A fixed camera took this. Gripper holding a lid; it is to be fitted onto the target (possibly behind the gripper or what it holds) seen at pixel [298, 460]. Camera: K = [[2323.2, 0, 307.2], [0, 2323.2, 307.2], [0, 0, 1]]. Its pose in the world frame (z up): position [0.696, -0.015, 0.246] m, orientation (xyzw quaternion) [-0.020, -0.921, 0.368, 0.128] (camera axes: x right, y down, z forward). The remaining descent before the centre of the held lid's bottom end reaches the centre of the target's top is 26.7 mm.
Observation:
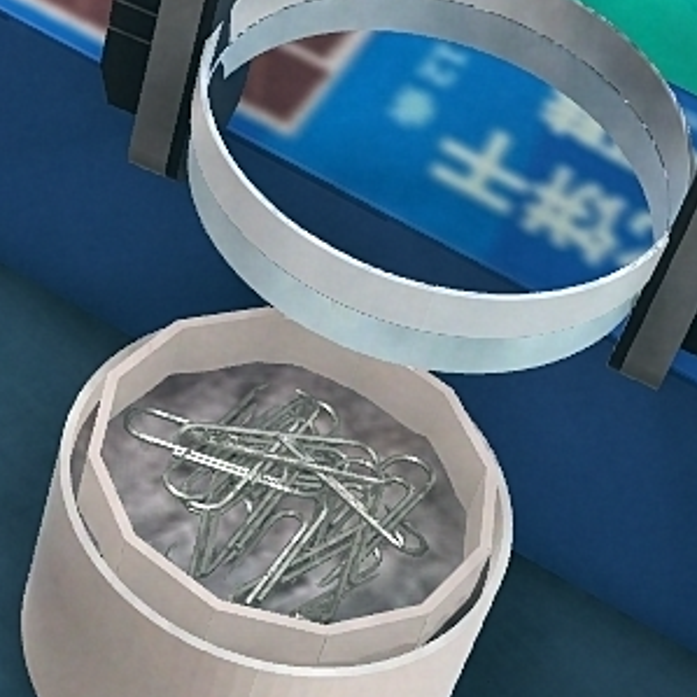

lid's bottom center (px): (423, 190)
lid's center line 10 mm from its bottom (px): (443, 130)
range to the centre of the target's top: 28.0 cm
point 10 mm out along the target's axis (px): (316, 406)
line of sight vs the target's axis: 42°
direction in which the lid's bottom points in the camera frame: [-0.20, 0.66, 0.72]
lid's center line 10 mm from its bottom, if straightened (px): (445, 129)
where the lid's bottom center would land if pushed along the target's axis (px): (370, 341)
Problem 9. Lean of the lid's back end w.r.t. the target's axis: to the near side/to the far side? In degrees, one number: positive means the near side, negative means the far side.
2
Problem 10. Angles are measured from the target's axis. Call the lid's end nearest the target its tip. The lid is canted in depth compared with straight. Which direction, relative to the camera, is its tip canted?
Away from the camera
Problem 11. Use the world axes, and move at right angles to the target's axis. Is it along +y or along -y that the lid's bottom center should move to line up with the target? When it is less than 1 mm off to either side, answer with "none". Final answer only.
+y
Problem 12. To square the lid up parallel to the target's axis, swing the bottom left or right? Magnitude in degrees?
left, 1°
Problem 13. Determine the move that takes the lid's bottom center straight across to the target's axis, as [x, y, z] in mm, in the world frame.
[12.2, 20.3, 0.0]
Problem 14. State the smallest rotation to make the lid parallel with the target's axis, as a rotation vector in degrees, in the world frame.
[1, -1, 0]
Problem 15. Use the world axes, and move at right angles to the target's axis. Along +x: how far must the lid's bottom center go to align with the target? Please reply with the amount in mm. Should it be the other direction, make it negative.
12
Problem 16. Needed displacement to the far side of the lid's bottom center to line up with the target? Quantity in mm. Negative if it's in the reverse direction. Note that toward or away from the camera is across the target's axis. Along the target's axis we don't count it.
-23
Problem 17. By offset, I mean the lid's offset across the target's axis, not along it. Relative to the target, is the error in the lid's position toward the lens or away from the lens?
Away from the lens
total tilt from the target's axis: 2°
